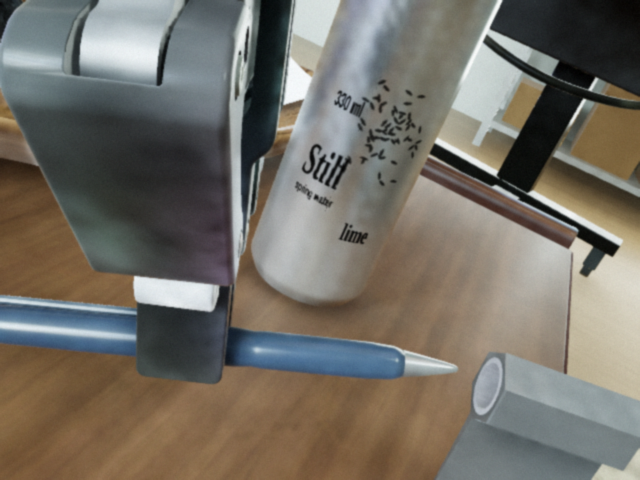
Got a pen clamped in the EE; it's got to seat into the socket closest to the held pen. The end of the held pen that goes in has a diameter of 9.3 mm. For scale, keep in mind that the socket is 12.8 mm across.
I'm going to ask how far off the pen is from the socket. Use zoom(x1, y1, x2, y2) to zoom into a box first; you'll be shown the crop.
zoom(350, 220, 590, 460)
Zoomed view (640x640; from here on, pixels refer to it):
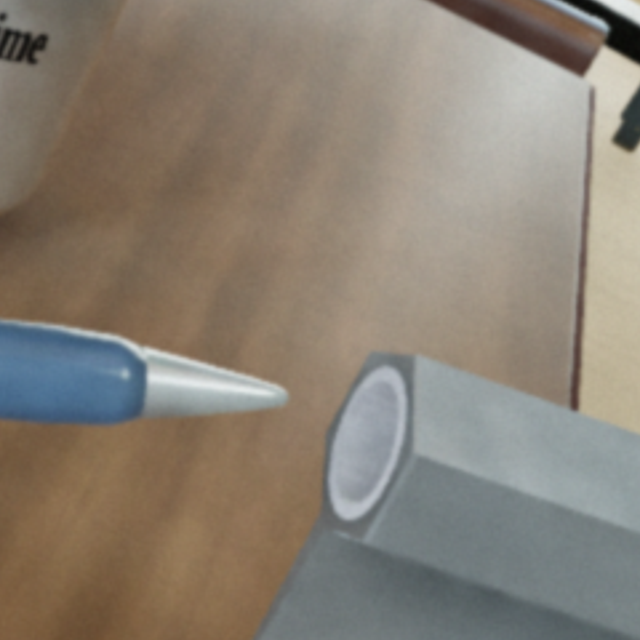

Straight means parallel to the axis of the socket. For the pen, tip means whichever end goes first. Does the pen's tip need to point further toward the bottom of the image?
Yes

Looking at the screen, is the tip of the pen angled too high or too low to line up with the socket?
Too high

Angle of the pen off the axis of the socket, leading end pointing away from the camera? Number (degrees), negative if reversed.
-5

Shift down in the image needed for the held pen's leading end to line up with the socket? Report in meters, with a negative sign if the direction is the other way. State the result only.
0.0016

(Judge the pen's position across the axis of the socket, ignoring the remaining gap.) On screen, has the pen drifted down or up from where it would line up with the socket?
Up

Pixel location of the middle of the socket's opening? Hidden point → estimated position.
(366, 442)

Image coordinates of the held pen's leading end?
(288, 397)

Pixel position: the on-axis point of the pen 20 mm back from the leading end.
(90, 378)

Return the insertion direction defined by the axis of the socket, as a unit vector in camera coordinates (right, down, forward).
[0.93, 0.34, 0.10]

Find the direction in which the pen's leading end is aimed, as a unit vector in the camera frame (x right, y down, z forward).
[0.99, 0.11, 0.04]

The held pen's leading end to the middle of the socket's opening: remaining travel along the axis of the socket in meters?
0.0093 m

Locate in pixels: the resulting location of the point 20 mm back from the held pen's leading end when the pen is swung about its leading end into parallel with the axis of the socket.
(104, 332)

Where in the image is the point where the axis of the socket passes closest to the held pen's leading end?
(281, 412)

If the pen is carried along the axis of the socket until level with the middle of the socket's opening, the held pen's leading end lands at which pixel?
(373, 427)
